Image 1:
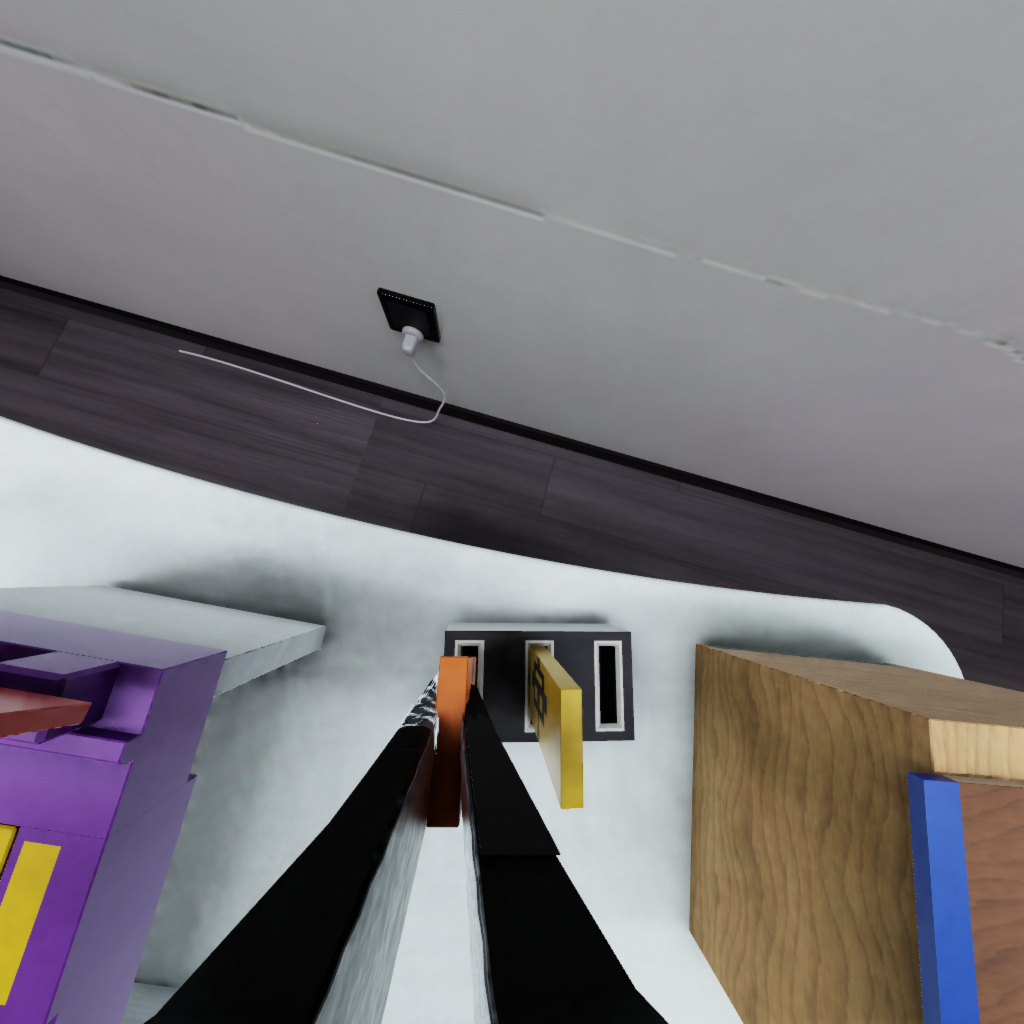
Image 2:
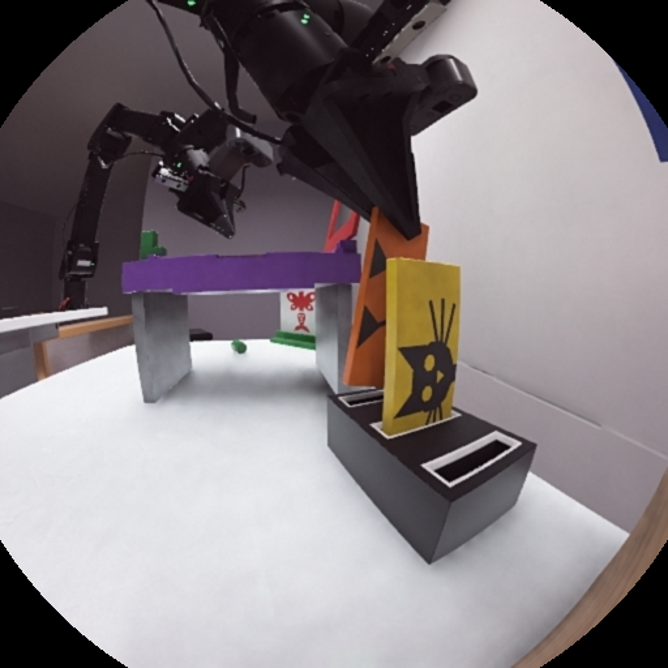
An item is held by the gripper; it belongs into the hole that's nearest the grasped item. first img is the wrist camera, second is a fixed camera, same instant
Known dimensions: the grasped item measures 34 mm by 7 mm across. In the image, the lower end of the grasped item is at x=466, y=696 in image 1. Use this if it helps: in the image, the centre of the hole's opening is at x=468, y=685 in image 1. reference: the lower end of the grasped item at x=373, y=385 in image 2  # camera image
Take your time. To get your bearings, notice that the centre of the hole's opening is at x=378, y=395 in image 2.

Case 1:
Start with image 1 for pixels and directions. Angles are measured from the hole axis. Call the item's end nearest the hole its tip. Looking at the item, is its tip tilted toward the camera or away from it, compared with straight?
away
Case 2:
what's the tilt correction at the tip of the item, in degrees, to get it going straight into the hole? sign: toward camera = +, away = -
+11°
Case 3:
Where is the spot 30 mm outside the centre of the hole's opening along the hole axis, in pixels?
x=465, y=707
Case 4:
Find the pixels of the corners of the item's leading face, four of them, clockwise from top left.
x=461, y=656, x=476, y=656, x=472, y=739, x=456, y=739
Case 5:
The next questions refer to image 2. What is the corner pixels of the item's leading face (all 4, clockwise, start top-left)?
x=341, y=381, x=396, y=385, x=403, y=389, x=347, y=385
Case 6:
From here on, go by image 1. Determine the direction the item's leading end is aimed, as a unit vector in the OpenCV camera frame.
[-0.07, 0.36, 0.93]
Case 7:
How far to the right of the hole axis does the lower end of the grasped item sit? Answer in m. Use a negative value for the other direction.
0.000
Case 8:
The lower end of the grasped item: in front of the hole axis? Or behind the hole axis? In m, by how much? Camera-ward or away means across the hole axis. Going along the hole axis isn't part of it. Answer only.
behind, 0.003 m
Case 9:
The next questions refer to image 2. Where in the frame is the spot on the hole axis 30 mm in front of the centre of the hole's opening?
x=380, y=340
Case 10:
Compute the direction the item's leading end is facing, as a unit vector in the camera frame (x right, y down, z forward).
[-0.18, 0.98, 0.05]
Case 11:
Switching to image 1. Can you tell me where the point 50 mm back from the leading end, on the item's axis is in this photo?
x=459, y=711
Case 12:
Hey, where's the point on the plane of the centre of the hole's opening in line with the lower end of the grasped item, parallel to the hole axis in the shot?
x=467, y=692
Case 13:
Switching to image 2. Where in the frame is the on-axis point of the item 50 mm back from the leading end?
x=391, y=290
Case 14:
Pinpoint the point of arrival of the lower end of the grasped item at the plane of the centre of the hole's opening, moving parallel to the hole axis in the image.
x=373, y=396
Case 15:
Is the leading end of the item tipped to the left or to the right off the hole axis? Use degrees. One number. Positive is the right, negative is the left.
-9
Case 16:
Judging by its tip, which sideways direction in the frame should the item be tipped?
Right
